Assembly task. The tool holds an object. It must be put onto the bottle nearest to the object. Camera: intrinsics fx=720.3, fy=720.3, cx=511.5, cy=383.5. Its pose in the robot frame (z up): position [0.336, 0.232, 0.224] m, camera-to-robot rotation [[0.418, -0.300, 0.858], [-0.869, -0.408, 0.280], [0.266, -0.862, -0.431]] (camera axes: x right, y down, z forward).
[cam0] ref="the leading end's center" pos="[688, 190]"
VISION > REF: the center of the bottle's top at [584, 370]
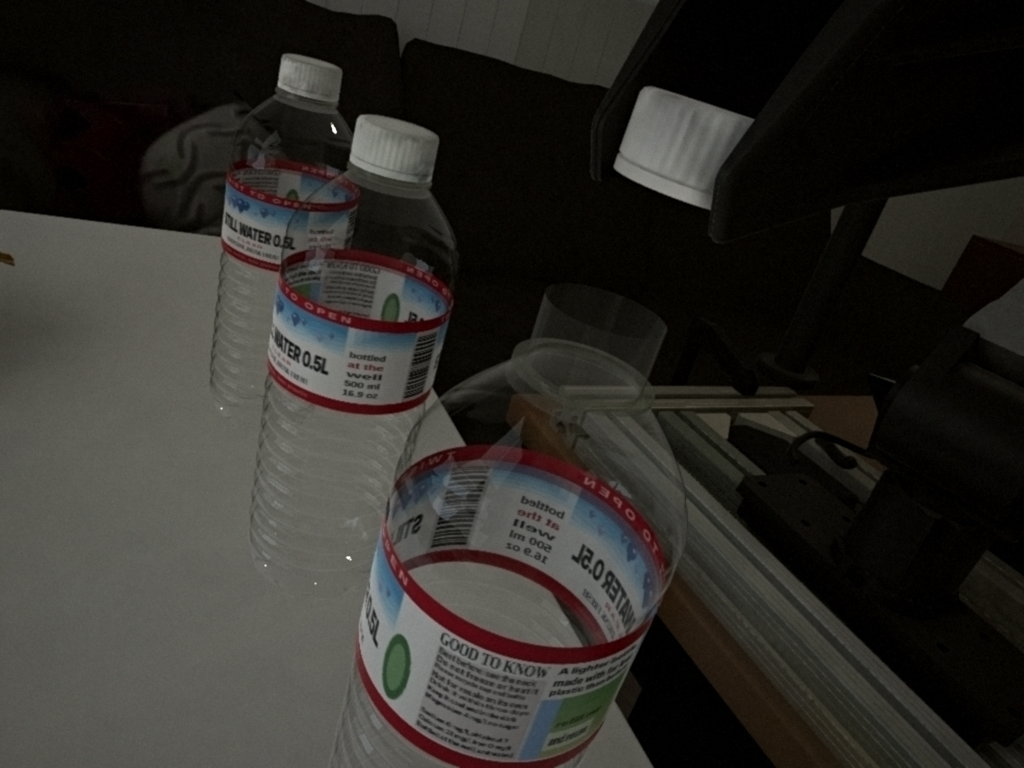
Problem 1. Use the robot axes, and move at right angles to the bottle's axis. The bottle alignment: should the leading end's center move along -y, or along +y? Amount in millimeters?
+y, 5.6 mm
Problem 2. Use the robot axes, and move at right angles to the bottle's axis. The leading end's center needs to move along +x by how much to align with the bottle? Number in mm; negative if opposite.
-5.5
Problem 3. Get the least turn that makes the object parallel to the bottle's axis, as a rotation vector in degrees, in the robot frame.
[-1, 0, 0]
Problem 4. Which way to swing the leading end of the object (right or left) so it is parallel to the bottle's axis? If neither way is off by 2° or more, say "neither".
neither
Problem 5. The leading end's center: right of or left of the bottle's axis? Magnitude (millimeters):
right, 6.6 mm
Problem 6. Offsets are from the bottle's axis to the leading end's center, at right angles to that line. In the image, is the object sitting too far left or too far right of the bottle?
Right
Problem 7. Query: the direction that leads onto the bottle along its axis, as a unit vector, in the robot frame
[0.00, 0.00, -1.00]
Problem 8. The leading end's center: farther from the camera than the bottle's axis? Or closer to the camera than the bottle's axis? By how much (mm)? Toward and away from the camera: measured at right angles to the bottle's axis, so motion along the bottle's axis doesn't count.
farther, 4.4 mm
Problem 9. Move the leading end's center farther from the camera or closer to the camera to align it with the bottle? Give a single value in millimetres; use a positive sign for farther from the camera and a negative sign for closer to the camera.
-4.4
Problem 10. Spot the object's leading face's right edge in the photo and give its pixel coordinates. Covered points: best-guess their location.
[763, 217]
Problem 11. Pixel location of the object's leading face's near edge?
[686, 202]
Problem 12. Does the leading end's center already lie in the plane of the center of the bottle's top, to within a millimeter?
no
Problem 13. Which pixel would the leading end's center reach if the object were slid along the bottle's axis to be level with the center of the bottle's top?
[618, 374]
